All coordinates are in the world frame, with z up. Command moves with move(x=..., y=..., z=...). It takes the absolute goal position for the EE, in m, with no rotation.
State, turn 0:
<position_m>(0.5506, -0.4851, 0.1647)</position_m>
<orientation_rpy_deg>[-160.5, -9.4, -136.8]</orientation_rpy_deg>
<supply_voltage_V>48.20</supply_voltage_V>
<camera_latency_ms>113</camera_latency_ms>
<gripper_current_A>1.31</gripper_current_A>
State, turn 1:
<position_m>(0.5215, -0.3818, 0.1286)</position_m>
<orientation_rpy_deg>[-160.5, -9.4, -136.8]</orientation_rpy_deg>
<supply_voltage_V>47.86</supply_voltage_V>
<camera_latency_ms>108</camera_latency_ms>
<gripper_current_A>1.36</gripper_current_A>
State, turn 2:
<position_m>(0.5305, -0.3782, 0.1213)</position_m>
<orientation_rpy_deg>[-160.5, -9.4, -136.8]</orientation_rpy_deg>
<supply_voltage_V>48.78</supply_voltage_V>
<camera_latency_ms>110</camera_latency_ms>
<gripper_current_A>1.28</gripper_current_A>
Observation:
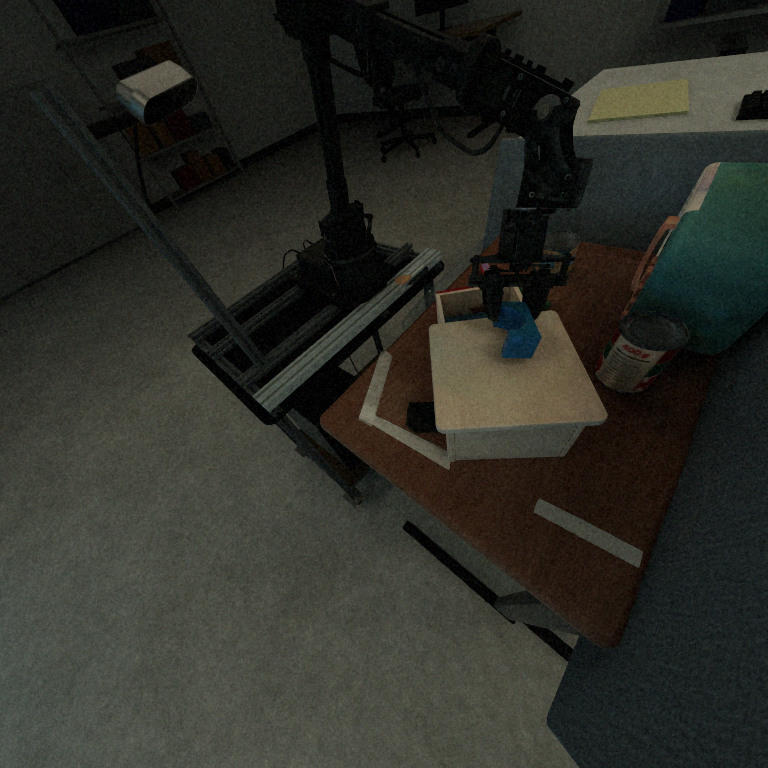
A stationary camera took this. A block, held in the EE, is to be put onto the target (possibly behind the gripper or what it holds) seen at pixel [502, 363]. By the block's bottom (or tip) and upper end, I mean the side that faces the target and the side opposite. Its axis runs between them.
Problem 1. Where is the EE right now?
(0.5305, -0.3782, 0.1213)

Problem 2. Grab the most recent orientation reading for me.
[-160.5, -9.4, -136.8]

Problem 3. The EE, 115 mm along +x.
move(x=0.6455, y=-0.3782, z=0.1213)
